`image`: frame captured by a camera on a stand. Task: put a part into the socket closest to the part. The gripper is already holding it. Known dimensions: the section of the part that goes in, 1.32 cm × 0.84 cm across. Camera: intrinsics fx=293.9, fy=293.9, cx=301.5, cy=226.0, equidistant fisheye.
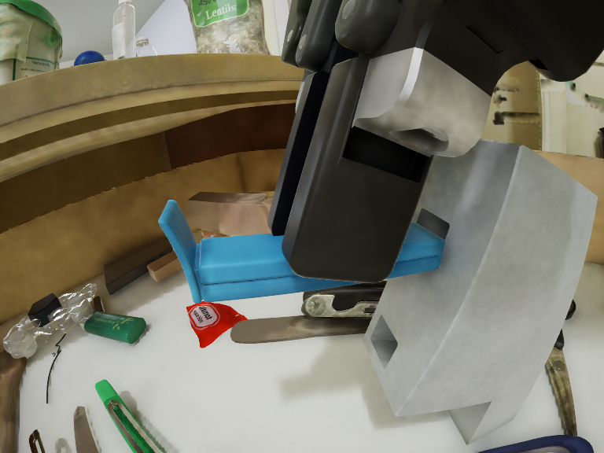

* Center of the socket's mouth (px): (428, 233)
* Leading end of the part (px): (427, 244)
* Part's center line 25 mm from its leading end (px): (340, 254)
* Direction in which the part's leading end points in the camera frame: [0.96, -0.06, 0.28]
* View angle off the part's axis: 50°
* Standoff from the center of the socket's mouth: 2.3 mm
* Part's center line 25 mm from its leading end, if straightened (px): (337, 226)
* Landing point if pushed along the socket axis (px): (434, 246)

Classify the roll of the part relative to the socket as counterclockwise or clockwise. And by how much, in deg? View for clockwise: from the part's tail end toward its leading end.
1° clockwise

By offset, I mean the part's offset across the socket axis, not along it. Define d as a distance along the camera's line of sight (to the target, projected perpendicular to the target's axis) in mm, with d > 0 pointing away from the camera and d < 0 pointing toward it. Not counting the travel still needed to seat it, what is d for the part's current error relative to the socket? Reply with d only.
-3.9

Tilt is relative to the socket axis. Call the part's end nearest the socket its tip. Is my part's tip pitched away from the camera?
Yes.
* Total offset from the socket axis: 4.9 mm
